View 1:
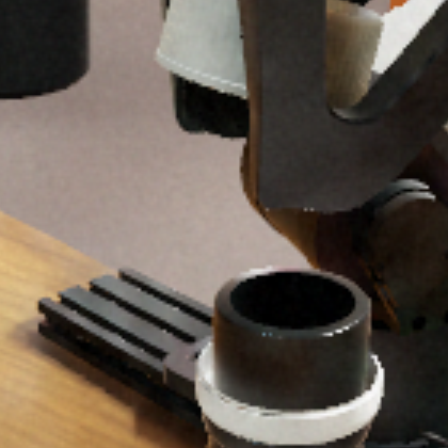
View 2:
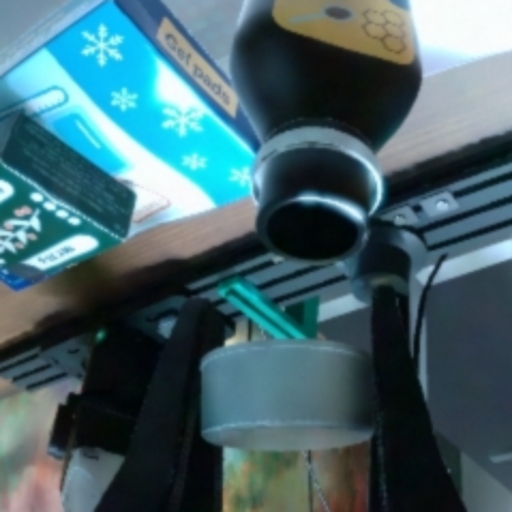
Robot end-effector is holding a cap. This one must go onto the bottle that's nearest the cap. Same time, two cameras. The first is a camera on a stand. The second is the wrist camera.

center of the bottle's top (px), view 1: (292, 299)
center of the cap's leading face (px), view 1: (259, 83)
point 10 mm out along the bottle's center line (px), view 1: (295, 241)
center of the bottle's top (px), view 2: (311, 232)
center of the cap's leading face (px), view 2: (286, 363)
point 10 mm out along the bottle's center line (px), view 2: (308, 269)
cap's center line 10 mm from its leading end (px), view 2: (287, 418)
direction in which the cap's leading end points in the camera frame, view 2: [-0.02, -0.95, 0.31]
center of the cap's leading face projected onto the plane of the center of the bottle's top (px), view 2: (301, 210)
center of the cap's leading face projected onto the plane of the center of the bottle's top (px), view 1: (252, 308)

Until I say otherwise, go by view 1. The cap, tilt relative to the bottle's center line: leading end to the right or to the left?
left

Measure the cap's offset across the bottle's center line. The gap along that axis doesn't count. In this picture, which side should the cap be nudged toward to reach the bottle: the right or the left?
It should be nudged toward the right.

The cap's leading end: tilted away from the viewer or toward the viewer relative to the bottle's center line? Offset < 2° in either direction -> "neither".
toward

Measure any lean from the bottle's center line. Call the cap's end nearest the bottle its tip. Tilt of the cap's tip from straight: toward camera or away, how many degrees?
Toward, 8.1°

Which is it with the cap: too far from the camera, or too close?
Too close to the camera, 4 mm.

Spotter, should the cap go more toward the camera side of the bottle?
No

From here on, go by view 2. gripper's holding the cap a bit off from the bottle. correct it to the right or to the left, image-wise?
to the right

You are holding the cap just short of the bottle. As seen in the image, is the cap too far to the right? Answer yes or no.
No
